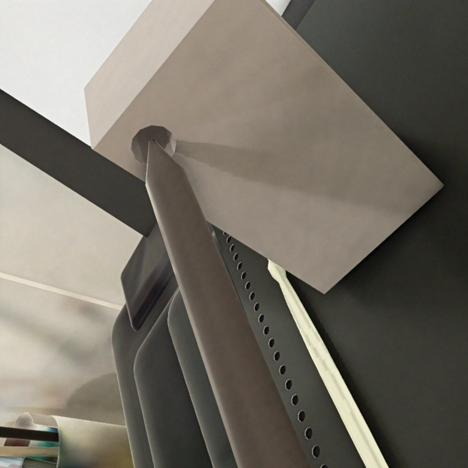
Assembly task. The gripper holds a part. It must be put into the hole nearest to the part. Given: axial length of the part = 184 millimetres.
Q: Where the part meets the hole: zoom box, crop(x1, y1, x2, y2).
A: crop(90, 70, 250, 230)
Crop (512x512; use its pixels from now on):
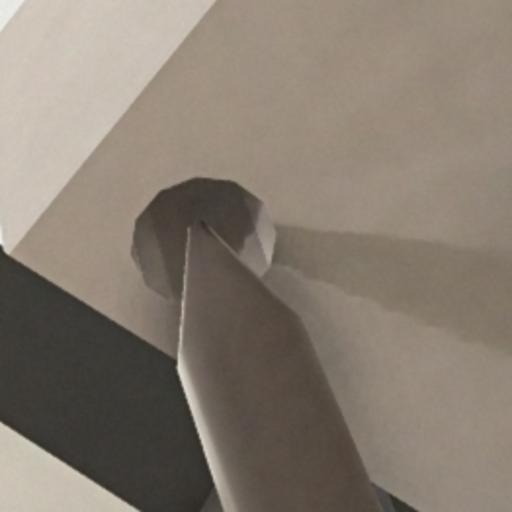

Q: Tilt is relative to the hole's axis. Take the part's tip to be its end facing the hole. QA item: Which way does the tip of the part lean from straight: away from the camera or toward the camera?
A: The tip leans 7° toward the camera.

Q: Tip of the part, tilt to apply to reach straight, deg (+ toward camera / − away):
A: -7°

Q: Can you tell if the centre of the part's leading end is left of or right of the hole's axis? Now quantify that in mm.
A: 0.1 mm left

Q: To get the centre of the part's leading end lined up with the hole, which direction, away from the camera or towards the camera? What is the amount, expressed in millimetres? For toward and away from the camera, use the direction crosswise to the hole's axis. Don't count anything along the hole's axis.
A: 1.8 mm away

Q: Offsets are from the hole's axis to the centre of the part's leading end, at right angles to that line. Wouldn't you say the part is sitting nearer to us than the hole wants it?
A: Yes

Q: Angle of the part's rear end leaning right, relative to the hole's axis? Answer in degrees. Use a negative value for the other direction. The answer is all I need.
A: 2

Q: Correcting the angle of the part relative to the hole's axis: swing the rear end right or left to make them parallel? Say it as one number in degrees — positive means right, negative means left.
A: -2

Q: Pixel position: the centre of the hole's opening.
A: (204, 243)

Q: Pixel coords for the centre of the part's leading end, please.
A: (196, 224)

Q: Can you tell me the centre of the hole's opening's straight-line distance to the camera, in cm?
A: 12.0 cm

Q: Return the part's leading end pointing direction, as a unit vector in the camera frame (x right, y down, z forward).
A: [-0.31, -0.66, 0.68]

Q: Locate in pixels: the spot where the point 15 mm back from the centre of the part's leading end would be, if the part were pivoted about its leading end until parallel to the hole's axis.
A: (231, 337)

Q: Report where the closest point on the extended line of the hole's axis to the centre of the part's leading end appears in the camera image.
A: (205, 247)

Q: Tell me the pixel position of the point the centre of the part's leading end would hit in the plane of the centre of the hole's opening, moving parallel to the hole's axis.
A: (195, 221)
